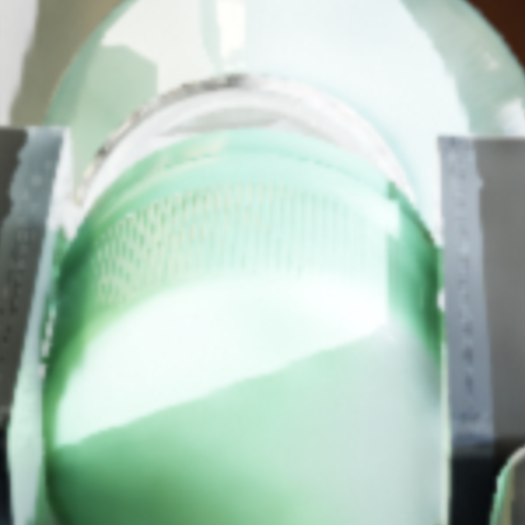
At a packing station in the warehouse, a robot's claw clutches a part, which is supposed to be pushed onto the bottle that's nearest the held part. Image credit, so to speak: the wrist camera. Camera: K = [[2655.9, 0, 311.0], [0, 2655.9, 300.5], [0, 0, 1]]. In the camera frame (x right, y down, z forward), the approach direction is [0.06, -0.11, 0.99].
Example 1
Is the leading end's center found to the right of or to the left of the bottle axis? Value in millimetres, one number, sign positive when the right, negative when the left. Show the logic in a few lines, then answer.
Leading end at x=255, y=296, bottle at x=222, y=276
Gap along the axis ≈ 6.6 mm
Pushed straight on, it lands at x=263, y=286
Its miss has a component of 41.1 px to the right
Scale that way ≈ 14.84 px/mm
Offset = 41.1 / 14.84 = 2.8 mm
=> 2.8
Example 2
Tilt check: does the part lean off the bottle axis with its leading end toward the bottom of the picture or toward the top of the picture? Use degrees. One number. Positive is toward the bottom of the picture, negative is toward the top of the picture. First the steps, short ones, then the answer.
Leading end at x=255, y=296
10 mm back along its center line: x=249, y=381
If it were straight, that would be at x=241, y=314
The difference has a component of 68.3 px toward the bottom of the picture
At about 16.22 px/mm, that's 68.3 / 16.22 = 4.2 mm
Its tail end leans asin(4.2 / 10) = 25° that way, so its leading end points toward the top of the picture
=> -25
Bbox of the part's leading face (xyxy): [63, 126, 446, 454]
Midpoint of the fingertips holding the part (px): x=257, y=254
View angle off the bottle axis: 8°
